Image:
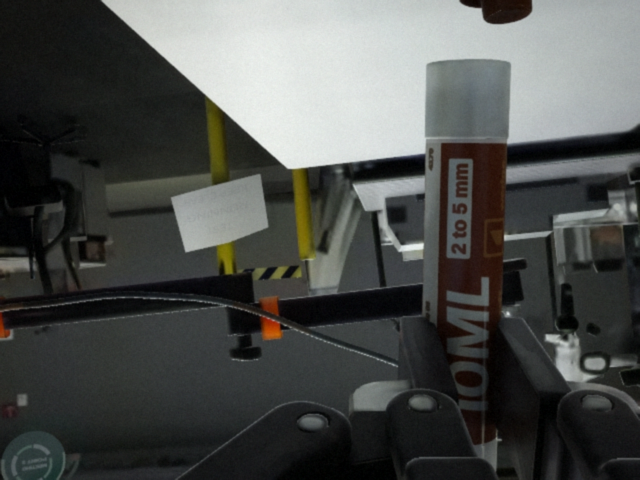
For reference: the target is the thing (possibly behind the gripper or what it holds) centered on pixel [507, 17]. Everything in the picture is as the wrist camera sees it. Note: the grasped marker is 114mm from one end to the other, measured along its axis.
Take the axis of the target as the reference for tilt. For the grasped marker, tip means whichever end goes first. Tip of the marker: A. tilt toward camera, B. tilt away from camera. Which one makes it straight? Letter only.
B
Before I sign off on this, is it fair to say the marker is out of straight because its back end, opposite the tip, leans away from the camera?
Yes
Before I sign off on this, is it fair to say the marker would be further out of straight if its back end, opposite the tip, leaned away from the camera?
Yes
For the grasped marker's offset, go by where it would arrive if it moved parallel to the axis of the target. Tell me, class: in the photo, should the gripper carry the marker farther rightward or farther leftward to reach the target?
It should carry it farther rightward.
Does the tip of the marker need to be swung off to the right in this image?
No.
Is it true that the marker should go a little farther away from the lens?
No
